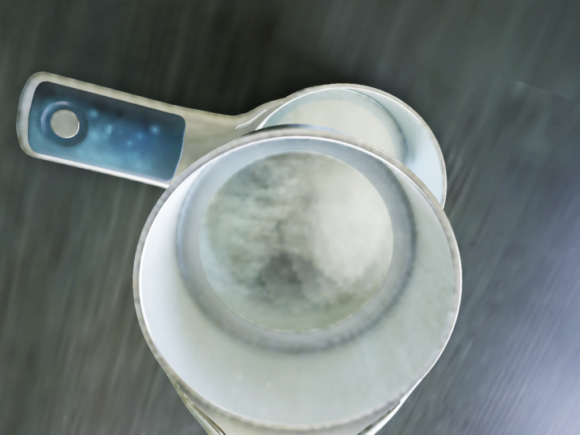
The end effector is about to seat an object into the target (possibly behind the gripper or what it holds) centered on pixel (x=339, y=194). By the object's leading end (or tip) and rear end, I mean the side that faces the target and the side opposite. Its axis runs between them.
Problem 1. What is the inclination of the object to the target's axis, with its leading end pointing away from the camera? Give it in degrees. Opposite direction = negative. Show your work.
If it were straight, the object would be seen about 22° from end-on
It's seen about 20° from end-on
Its rear end leans 22 - 20 = 2° toward the camera, so its leading end points away from the camera
So: 2
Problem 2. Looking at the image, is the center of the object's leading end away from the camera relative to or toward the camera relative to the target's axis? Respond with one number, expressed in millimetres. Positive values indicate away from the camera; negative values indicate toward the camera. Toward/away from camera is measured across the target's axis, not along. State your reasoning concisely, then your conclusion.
Leading end at [296, 244], target at [339, 194]
Gap along the axis ≈ 68.1 mm
Pushed straight in, it lands at [283, 166]
Its miss has a component of 43.6 px toward the camera
Scale that way ≈ 2.9 px/mm
Offset = 43.6 / 2.9 = 15.0 mm
So: -15.0
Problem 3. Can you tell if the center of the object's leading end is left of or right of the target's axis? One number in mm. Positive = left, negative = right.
15.0
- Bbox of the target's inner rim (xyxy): [235, 88, 441, 288]
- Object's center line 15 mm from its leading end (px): [296, 270]
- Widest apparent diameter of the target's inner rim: 208 px
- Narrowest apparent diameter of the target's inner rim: 196 px
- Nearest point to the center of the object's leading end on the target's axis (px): [378, 283]
